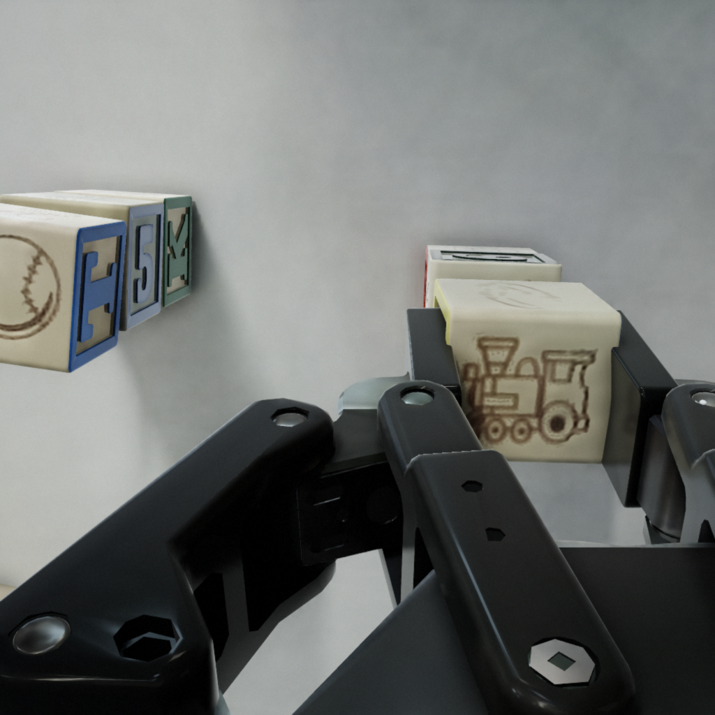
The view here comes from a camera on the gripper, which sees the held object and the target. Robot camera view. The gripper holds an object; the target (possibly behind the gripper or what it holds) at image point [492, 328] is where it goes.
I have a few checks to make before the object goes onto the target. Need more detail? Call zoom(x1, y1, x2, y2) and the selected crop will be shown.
zoom(390, 210, 620, 440)
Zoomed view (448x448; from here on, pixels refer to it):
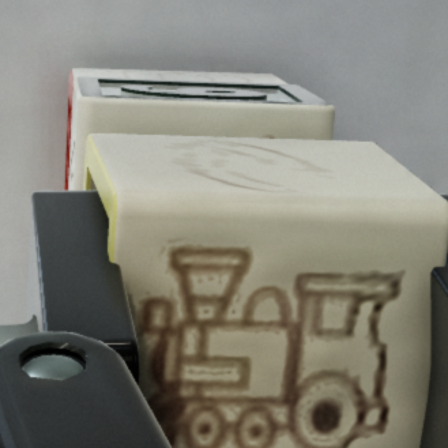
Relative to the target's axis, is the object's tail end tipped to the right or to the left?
Right
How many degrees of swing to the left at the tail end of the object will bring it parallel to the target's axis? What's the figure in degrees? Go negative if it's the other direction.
+4
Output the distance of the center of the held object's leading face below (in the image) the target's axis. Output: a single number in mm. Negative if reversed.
+0.2
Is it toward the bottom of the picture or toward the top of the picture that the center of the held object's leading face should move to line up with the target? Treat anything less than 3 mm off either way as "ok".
ok
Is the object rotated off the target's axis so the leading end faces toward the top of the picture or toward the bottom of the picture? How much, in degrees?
5 deg up
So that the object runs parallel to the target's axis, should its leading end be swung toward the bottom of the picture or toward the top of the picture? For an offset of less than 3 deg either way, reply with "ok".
Down
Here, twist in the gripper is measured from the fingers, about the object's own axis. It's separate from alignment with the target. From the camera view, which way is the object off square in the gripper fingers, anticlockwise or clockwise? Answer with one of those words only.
clockwise
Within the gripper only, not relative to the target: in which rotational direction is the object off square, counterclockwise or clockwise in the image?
Clockwise
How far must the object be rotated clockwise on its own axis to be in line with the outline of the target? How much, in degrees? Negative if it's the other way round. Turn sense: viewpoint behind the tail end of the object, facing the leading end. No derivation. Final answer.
0
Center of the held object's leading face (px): (219, 265)
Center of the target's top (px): (199, 230)
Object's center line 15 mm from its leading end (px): (243, 306)
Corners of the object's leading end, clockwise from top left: (85, 130), (373, 139), (346, 393), (71, 385)
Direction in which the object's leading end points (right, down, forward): [0.00, -0.28, 0.96]
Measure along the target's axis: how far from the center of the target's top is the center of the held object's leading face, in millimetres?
Unclear from nearly end-on: roughly 6 to 27 mm. A side view would settle it.
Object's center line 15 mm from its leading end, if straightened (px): (234, 294)
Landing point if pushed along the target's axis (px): (201, 232)
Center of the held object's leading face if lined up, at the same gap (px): (216, 262)
